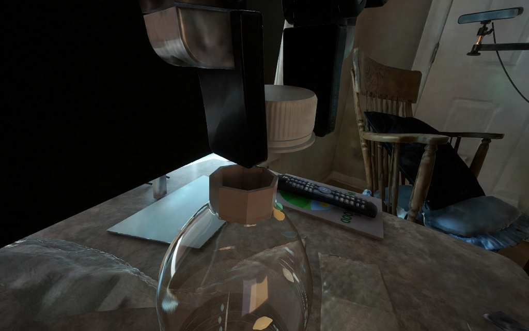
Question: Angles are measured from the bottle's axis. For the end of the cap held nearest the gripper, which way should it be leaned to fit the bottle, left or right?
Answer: right
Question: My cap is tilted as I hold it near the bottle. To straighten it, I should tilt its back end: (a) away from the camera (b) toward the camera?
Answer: a
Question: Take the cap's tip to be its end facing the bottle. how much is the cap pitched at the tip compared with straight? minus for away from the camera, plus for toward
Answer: -8°
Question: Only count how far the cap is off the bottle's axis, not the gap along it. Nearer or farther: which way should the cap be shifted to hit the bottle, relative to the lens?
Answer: Nearer
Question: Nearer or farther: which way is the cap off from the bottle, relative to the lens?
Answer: Farther
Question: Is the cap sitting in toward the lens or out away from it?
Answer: out
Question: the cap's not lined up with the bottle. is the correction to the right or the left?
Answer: to the left
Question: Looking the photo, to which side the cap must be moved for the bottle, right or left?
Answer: Left
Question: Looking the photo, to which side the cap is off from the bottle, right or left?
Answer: Right
